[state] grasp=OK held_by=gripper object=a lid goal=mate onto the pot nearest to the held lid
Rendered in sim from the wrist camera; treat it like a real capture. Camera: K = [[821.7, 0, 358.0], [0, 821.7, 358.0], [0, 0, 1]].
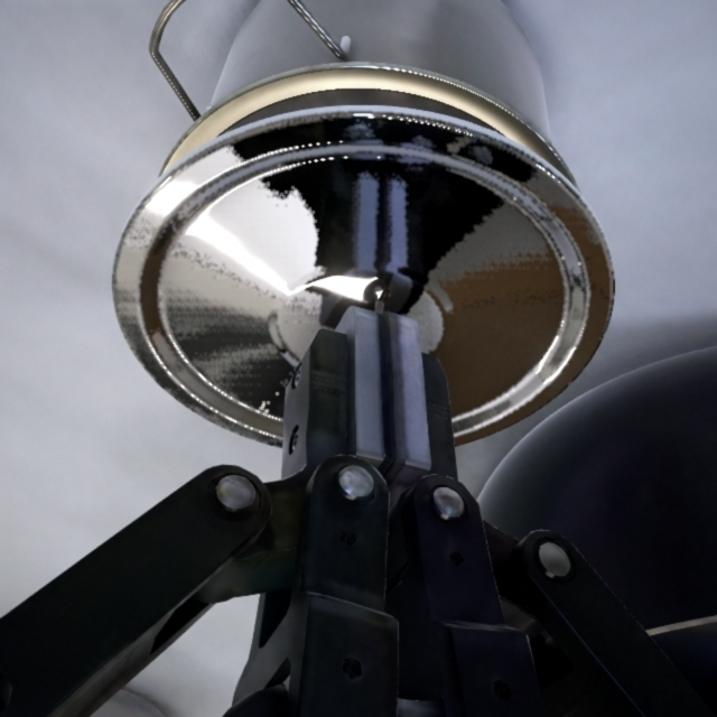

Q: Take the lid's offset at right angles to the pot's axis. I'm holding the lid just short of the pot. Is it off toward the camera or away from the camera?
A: It's off toward the camera.
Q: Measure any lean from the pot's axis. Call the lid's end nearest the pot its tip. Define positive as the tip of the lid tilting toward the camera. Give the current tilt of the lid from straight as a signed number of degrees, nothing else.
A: 3
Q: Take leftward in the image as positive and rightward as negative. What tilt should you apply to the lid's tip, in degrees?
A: -4°
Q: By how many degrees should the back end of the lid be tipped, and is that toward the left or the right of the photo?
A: 4°, toward the left.
